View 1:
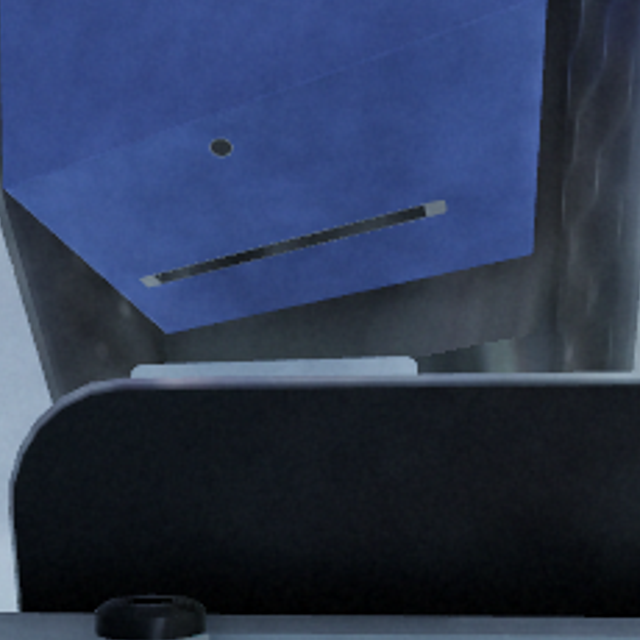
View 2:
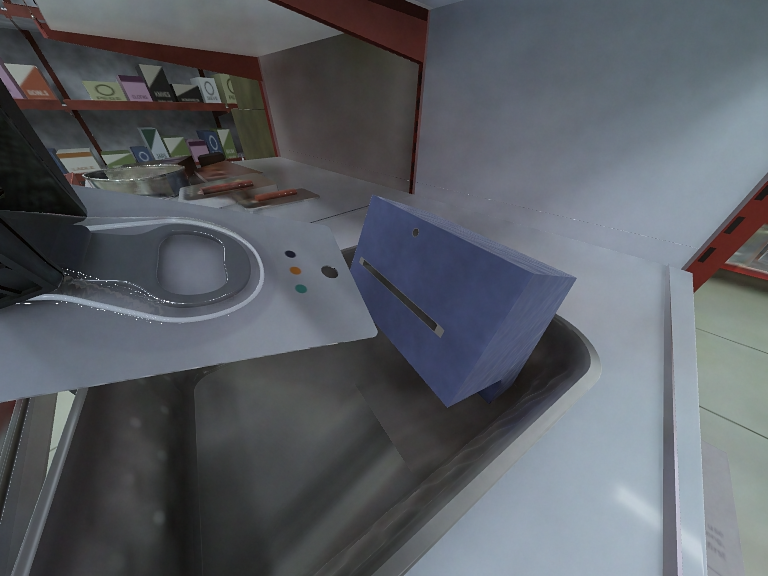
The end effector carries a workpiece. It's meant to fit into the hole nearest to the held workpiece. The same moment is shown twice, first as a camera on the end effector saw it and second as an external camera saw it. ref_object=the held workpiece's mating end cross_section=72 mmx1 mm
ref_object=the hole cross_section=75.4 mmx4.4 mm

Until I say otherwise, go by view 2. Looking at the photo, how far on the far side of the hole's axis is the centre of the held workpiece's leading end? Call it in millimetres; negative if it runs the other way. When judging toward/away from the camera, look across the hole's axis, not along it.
-6.7

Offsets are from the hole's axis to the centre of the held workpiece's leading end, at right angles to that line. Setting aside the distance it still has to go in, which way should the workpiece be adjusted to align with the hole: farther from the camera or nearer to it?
Farther

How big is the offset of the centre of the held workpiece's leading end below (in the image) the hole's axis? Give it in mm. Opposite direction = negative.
-8.6

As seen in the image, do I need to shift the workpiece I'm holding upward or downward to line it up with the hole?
downward

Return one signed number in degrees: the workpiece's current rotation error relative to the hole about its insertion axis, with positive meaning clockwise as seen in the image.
19

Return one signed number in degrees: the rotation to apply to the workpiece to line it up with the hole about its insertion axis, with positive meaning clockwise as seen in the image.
-19

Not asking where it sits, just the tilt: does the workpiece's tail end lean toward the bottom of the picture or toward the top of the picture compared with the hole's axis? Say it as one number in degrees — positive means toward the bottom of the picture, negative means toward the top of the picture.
0
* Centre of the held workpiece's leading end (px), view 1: (272, 361)
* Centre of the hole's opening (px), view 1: (280, 248)
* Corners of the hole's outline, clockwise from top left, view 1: (153, 275), (424, 204), (426, 216), (161, 283)
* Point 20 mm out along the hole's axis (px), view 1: (280, 324)
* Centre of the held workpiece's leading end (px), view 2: (350, 272)
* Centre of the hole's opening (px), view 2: (393, 289)
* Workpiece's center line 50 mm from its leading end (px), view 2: (230, 268)
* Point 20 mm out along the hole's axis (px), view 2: (366, 289)
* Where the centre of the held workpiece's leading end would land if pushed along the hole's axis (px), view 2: (401, 275)
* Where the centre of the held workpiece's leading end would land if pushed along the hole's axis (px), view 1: (271, 221)
